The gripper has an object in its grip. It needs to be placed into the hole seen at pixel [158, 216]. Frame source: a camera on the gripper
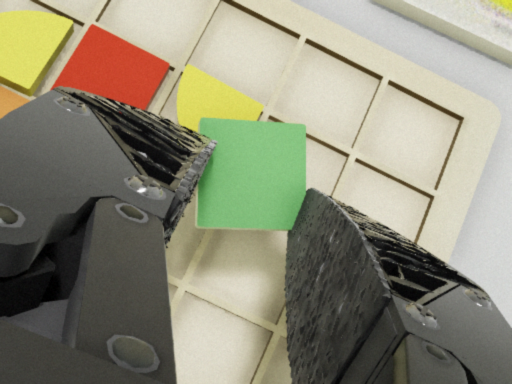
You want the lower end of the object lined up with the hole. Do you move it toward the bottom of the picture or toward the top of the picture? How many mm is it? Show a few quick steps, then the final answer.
Lower end at (249, 177), hole at (158, 216)
Gap along the axis ≈ 30.6 mm
Pushed straight in, it lands at (232, 202)
Its miss has a component of 16.1 px toward the top of the picture
Scale that way ≈ 3.35 px/mm
Offset = 16.1 / 3.35 = 4.8 mm
So: 4.8 mm down
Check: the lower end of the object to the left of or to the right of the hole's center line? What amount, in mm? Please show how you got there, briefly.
Lower end at (249, 177), hole at (158, 216)
Gap along the axis ≈ 30.6 mm
Pushed straight in, it lands at (232, 202)
Its miss has a component of 73.2 px right
Scale that way ≈ 3.42 px/mm
Offset = 73.2 / 3.42 = 21.4 mm
So: 21.4 mm right
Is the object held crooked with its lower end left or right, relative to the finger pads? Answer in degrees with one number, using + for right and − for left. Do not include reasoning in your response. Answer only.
0
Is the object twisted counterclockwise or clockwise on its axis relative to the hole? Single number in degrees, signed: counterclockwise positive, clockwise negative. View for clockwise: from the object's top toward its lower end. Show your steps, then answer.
Across its lower end, its midline runs from (248, 230) to (250, 125)
Matched to the hole, that would run from (226, 224) to (271, 131)
So it's rolled about 24° counterclockwise
So: +24
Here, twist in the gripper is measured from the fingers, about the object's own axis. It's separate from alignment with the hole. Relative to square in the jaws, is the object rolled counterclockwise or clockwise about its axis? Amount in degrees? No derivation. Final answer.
23° counterclockwise
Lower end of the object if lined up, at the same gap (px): (162, 192)
